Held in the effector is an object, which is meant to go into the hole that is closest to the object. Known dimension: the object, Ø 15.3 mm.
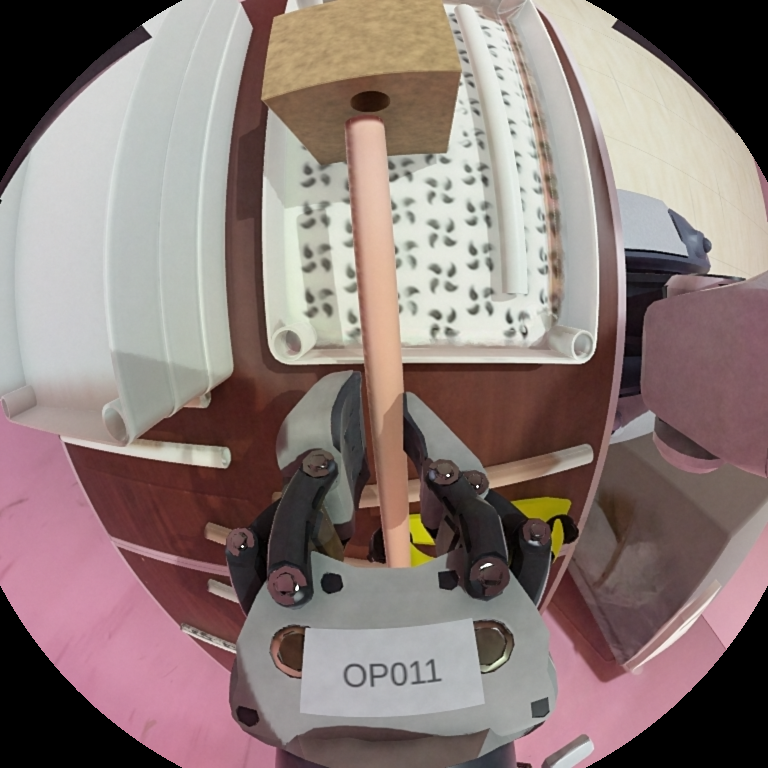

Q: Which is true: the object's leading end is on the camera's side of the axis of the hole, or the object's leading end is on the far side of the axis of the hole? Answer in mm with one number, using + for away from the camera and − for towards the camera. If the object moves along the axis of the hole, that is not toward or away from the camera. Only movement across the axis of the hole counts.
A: 0.3

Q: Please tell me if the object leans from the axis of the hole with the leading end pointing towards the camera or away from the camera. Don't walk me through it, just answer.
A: Towards

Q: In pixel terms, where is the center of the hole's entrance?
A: (370, 102)

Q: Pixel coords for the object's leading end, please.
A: (364, 123)

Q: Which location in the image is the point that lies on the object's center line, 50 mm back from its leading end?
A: (373, 237)

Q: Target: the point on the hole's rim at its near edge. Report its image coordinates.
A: (369, 90)

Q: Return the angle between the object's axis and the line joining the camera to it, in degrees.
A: 61°

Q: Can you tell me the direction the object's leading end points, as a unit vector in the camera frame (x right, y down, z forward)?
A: [-0.07, -0.93, -0.36]

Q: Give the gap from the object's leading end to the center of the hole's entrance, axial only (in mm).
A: 11.6 mm

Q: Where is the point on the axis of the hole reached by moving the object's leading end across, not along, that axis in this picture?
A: (371, 122)

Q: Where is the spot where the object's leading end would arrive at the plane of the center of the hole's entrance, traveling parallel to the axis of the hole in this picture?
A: (362, 102)

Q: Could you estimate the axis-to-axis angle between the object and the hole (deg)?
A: 5°
